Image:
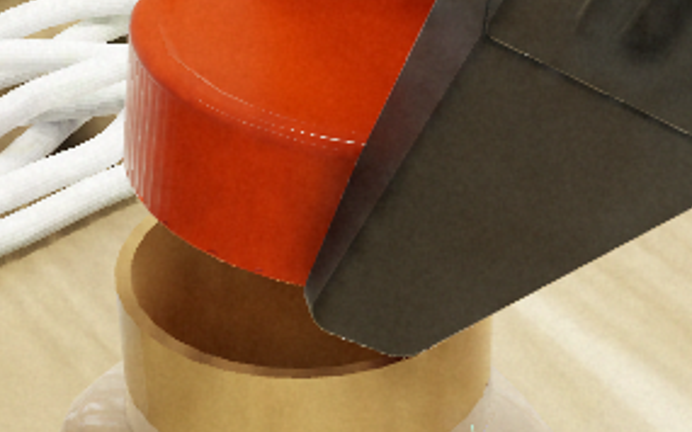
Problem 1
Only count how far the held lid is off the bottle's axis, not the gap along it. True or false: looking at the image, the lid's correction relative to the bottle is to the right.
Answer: False

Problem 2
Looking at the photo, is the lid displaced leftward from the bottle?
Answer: No

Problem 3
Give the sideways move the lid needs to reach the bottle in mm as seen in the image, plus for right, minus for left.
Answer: -5.7 mm

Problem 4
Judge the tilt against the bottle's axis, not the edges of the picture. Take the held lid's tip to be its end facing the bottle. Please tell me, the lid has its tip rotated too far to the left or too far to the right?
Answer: Too far to the left.

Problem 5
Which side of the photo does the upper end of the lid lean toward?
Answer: The right.

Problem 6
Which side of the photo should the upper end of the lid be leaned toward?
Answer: The left.
